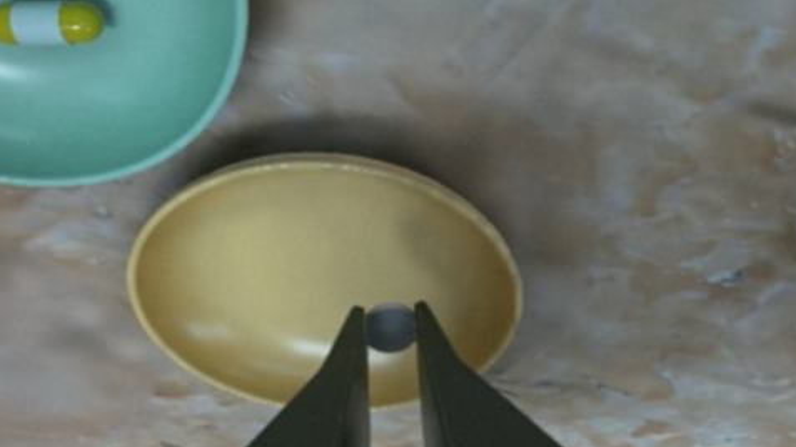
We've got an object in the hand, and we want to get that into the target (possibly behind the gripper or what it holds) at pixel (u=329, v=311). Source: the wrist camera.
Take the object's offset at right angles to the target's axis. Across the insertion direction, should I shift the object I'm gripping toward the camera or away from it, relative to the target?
I should shift it away from the camera.
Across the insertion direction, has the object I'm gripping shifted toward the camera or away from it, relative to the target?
It has shifted toward the camera.
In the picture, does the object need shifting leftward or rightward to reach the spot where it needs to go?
It needs shifting leftward.
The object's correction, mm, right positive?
-14.8 mm
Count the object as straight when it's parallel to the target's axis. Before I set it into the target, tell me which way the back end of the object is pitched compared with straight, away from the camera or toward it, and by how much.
Toward the camera by 13°
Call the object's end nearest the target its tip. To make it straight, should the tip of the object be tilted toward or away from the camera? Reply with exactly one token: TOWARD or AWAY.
TOWARD
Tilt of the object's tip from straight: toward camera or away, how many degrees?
Away, 13°
